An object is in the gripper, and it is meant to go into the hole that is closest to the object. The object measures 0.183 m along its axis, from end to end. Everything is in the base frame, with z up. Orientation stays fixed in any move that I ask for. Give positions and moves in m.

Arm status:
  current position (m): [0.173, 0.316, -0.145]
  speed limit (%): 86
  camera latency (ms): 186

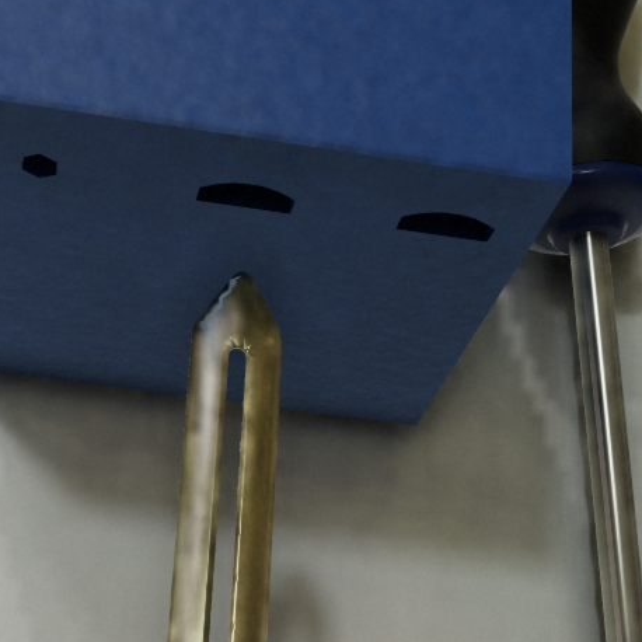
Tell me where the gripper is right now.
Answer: [0.173, 0.316, -0.145]

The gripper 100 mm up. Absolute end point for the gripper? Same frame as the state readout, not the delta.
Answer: [0.173, 0.316, -0.045]
